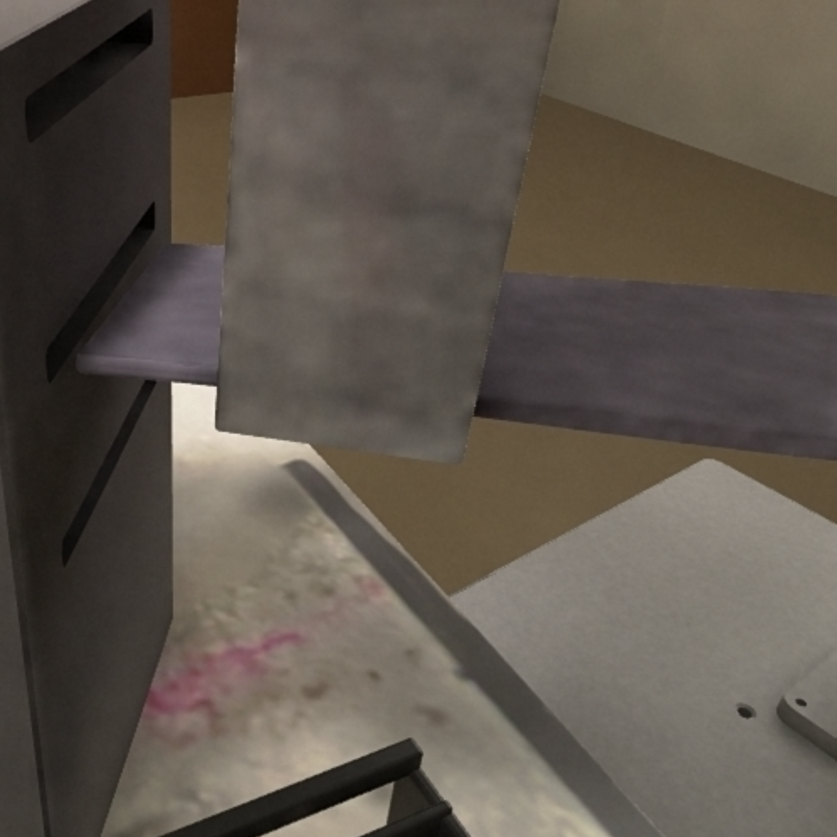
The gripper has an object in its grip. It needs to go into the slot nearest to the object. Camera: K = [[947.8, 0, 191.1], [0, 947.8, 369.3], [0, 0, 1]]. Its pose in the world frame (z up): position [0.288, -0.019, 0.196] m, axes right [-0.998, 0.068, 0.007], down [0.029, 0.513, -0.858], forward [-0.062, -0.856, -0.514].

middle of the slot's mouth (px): (109, 279)
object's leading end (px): (126, 297)
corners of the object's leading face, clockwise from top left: (163, 241), (163, 258), (76, 372), (76, 350)
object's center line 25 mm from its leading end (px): (313, 315)
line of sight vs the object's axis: 76 degrees
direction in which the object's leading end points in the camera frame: [-0.98, -0.11, 0.16]
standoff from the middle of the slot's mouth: 2.9 mm
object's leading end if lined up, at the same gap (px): (129, 281)
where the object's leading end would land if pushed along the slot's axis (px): (106, 295)

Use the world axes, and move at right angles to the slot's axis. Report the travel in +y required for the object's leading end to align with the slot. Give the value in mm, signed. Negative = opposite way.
-1.6

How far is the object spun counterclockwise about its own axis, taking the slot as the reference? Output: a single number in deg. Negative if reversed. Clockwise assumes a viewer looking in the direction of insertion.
-7

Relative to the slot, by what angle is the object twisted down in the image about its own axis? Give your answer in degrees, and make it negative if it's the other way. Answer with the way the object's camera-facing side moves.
-7

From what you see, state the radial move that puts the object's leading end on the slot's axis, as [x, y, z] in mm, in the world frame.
[-0.5, -1.6, 1.5]

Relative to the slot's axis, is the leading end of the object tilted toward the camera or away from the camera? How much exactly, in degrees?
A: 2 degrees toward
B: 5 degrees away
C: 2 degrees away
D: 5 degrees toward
A

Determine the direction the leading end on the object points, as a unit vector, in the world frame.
[0.97, -0.26, 0.00]

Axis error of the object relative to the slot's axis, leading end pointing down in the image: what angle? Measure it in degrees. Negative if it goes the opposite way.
1
